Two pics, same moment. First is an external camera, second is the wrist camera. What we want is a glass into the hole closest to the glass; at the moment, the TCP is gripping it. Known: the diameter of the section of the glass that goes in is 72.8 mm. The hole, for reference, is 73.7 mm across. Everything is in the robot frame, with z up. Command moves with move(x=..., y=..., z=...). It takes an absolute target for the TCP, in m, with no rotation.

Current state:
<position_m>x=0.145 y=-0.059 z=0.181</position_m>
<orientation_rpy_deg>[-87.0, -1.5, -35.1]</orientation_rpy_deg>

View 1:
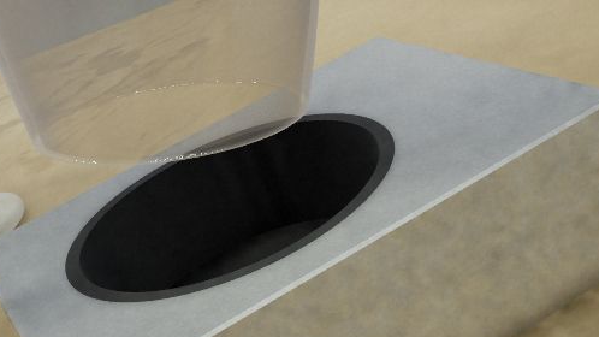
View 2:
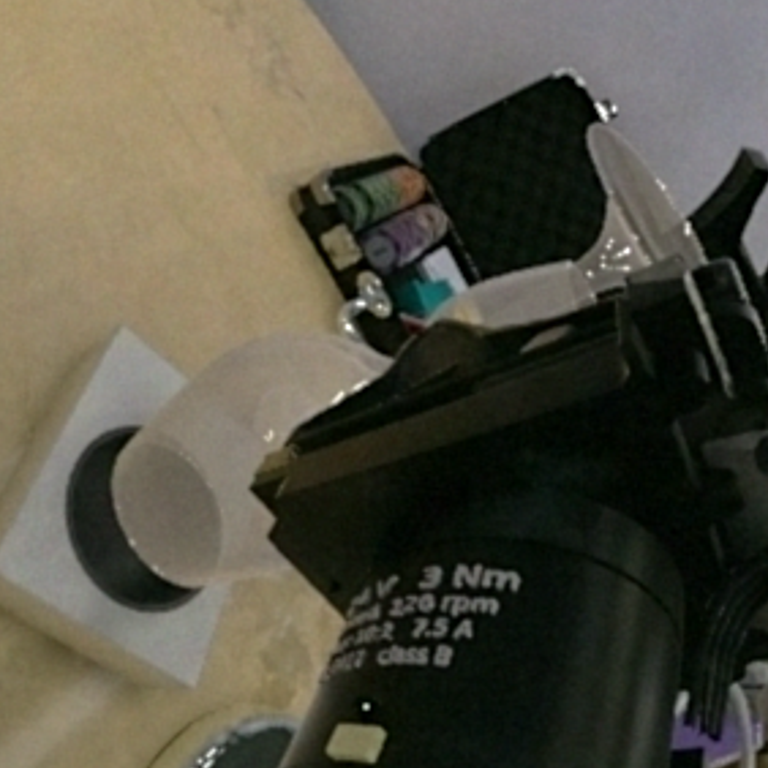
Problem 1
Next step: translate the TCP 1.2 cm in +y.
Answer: move(x=0.145, y=-0.047, z=0.181)
